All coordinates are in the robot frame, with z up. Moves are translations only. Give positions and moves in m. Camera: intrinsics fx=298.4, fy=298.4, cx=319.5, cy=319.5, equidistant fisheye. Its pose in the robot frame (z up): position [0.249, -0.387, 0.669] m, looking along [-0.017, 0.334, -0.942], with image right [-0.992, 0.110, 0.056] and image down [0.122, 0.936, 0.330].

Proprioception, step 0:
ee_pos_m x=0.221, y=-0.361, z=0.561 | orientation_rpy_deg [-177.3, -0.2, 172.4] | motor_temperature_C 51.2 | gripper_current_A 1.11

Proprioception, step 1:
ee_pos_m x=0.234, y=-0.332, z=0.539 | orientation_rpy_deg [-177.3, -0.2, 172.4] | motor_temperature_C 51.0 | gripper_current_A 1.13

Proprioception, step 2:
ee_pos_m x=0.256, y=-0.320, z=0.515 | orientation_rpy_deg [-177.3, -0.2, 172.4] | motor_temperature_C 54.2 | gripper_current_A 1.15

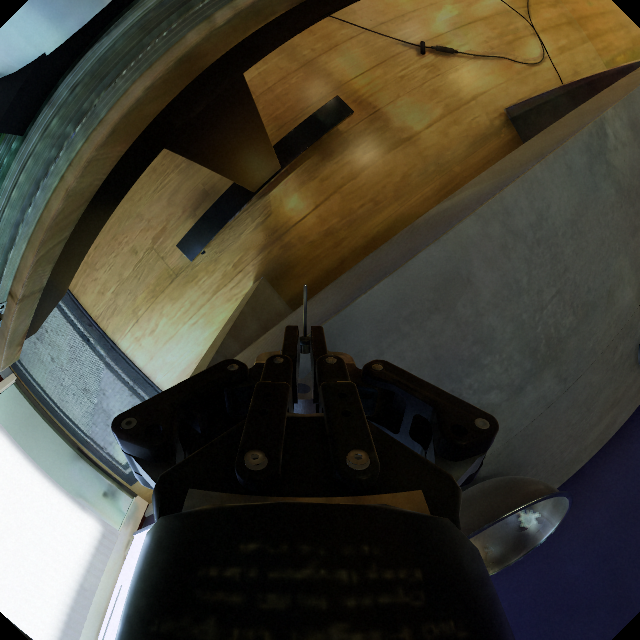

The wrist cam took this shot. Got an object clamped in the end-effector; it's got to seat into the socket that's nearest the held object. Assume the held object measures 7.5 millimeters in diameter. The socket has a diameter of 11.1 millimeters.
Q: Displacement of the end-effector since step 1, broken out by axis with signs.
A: x=0.022, y=0.012, z=-0.024
